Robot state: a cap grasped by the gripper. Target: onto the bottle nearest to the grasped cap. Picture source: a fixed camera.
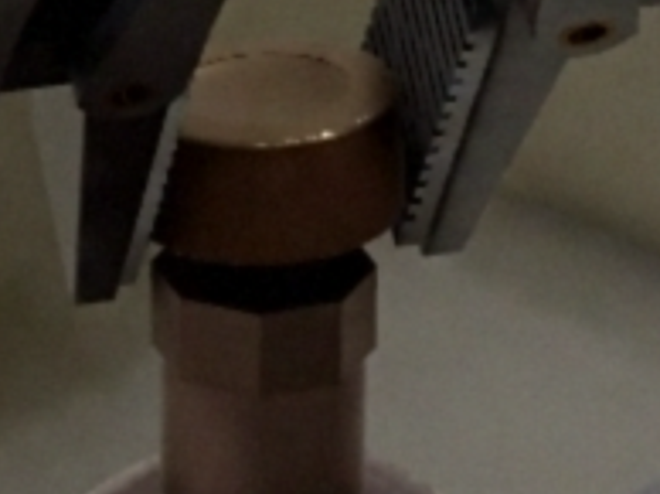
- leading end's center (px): (269, 212)
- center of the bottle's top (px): (263, 262)
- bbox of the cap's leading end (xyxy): [133, 158, 405, 268]
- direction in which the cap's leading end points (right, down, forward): [0.05, 0.92, 0.40]
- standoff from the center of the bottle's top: 3.4 mm
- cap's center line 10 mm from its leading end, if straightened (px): (269, 128)
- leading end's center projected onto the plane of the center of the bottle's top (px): (268, 240)
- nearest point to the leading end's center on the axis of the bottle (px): (263, 234)
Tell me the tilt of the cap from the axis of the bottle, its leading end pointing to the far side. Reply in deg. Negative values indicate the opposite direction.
-4
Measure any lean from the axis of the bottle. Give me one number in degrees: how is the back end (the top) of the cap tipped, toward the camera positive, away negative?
-4°
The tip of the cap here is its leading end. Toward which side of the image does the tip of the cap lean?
Right
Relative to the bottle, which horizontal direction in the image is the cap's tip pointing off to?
Right
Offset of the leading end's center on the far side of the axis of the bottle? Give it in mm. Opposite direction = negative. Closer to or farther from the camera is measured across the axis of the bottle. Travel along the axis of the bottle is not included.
5.1
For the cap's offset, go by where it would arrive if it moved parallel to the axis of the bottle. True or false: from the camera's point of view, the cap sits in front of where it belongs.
False
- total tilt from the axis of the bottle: 4 degrees
